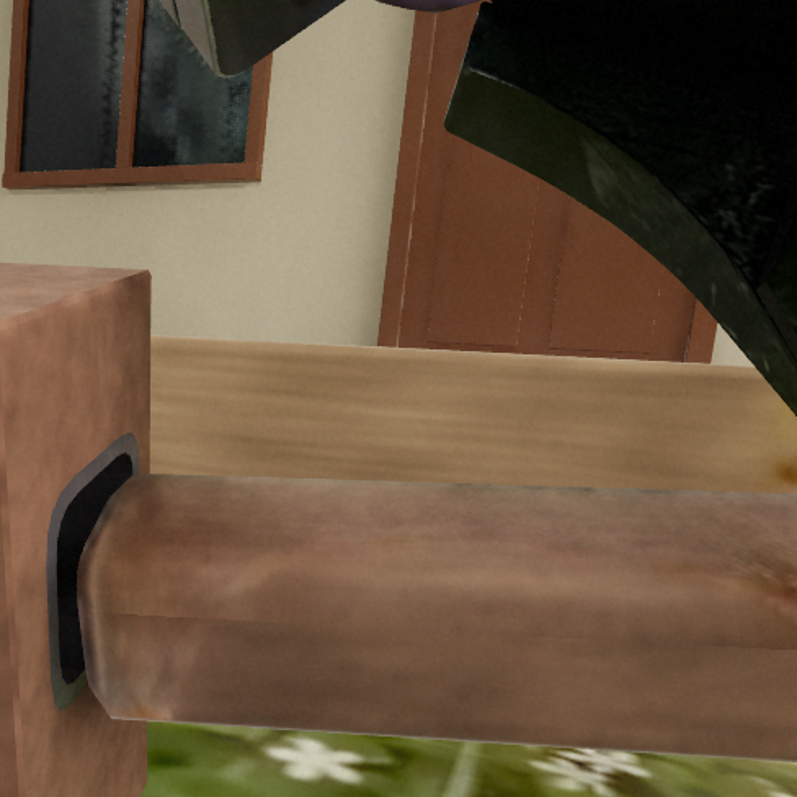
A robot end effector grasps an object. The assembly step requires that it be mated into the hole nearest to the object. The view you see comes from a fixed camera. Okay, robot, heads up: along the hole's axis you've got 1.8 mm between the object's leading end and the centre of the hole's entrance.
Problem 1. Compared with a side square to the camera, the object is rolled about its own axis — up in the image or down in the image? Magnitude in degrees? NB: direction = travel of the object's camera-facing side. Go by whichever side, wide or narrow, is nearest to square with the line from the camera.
33° down
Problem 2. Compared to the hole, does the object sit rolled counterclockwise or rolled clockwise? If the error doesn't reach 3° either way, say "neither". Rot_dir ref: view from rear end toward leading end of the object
counterclockwise
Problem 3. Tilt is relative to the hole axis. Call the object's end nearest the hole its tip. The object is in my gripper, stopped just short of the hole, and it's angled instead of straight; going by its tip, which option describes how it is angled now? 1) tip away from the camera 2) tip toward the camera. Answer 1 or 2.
2
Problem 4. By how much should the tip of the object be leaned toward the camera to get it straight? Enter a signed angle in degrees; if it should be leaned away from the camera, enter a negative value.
-4°
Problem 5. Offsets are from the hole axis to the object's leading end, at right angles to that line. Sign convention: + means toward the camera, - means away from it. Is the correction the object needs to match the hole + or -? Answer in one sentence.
The correction is -.
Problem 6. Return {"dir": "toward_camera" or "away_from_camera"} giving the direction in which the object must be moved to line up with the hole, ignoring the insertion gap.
{"dir": "away_from_camera"}
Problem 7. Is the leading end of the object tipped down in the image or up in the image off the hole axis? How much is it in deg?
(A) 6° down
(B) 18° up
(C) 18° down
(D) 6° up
A
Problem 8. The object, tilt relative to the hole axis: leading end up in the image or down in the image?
down
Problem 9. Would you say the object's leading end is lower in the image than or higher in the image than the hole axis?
lower
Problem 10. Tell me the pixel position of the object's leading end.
[103, 588]
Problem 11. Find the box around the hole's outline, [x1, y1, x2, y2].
[56, 454, 133, 684]
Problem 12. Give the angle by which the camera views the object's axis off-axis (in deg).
76
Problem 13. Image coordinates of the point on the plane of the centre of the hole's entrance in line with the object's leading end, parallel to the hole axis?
[91, 586]
